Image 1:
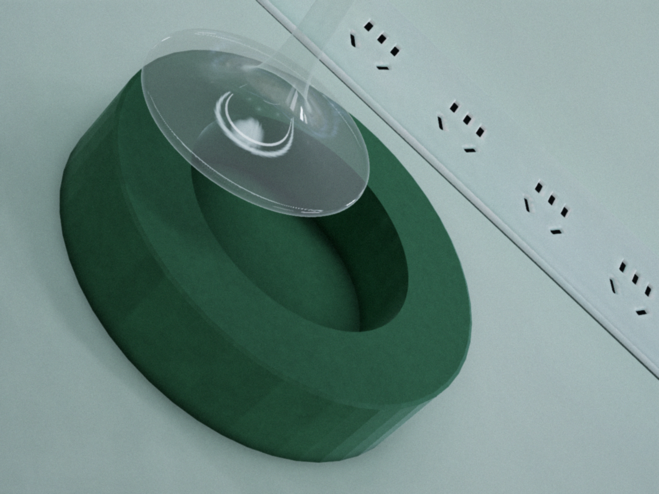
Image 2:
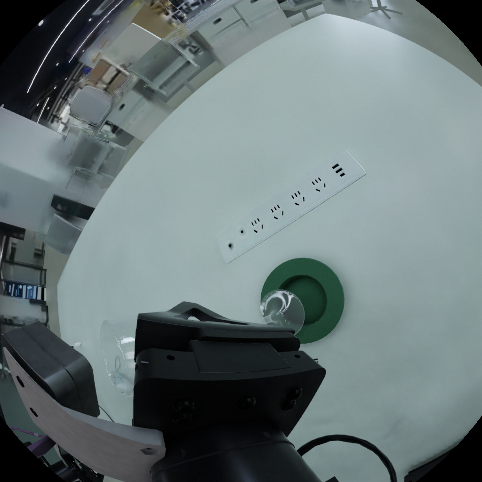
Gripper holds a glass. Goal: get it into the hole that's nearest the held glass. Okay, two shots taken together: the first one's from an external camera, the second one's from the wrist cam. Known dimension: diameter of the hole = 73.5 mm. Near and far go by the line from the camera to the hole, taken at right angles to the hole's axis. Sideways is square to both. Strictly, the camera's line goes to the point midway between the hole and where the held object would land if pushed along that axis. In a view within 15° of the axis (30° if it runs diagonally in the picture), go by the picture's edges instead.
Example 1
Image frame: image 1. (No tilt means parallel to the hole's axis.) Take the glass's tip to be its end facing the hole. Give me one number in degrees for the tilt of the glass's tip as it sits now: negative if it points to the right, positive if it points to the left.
-8°

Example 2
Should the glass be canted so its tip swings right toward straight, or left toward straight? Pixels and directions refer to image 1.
Left
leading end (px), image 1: [255, 124]
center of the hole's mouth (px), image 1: [303, 219]
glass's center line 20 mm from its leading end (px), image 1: [291, 70]
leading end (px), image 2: [281, 314]
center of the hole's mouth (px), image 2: [300, 301]
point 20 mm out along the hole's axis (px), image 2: [296, 302]
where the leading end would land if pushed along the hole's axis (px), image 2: [284, 313]
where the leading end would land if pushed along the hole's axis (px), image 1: [222, 159]

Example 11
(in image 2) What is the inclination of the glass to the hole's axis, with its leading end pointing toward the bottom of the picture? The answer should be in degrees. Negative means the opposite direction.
-1
